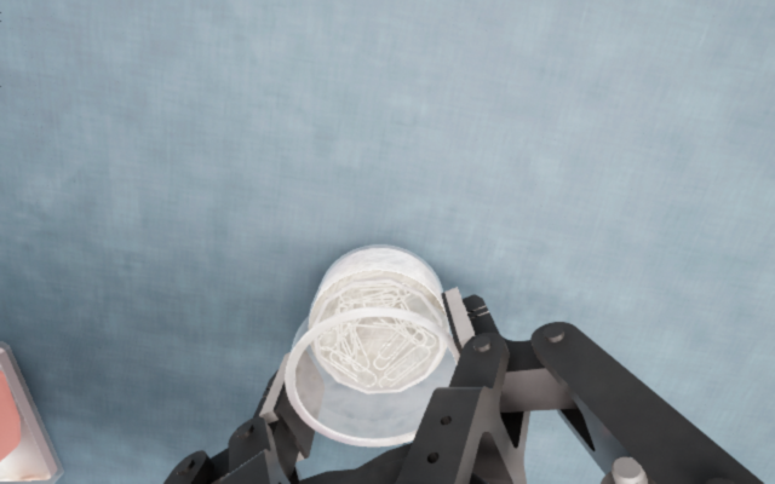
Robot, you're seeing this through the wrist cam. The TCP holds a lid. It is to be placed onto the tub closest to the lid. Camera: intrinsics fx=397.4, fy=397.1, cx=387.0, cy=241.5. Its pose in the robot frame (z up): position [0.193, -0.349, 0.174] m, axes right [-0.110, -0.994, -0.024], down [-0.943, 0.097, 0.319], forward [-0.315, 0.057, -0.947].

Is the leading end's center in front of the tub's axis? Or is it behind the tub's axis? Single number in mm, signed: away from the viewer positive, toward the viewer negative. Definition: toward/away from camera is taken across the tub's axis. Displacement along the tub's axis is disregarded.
-3.3

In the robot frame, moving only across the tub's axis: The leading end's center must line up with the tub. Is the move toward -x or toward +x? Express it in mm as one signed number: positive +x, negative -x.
-3.2

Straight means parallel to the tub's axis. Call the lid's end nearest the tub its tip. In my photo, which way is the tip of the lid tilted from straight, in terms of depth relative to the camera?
Toward the camera

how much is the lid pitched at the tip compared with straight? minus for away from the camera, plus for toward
+5.9°

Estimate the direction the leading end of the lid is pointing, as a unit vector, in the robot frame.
[0.11, 0.05, -0.99]

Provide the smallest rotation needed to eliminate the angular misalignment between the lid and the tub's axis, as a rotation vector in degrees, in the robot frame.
[-3, 7, 0]

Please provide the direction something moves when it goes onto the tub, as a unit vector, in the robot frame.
[0.00, 0.00, -1.00]

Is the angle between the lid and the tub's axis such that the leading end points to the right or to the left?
left

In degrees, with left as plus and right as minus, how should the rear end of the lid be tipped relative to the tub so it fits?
+4.2°

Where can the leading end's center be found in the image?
(376, 360)

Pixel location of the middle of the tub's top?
(377, 340)

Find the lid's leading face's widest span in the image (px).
168 px

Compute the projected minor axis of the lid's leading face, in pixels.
131 px

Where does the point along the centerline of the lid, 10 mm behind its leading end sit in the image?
(376, 380)

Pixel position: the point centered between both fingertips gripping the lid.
(379, 342)

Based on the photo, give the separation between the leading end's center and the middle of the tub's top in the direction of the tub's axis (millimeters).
18.4 mm

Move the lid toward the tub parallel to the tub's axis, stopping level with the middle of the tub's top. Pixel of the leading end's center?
(378, 333)

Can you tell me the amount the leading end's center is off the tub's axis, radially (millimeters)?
3.3 mm
